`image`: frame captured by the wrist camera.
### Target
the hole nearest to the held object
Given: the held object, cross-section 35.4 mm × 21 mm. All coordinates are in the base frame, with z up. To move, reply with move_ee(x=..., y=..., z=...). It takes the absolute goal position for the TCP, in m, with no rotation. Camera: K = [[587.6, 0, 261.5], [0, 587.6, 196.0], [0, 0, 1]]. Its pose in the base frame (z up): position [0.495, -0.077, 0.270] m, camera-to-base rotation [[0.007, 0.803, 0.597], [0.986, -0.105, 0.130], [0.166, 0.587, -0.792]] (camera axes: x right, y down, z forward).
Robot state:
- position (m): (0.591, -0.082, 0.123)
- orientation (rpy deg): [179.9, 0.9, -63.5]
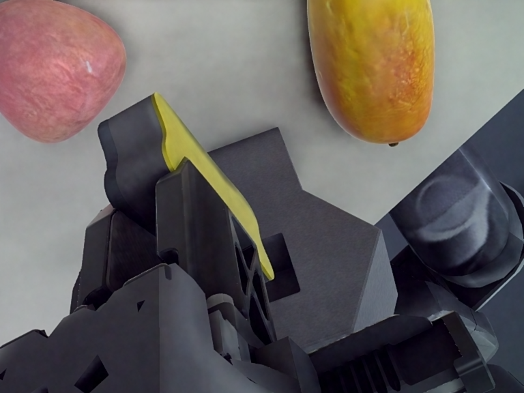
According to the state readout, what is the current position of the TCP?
(0.591, -0.082, 0.123)
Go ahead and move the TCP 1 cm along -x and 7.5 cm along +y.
move_ee(x=0.581, y=-0.007, z=0.123)
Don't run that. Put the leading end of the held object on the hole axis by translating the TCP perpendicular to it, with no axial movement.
move_ee(x=0.590, y=-0.078, z=0.104)
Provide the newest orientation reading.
[179.9, 0.9, -63.5]
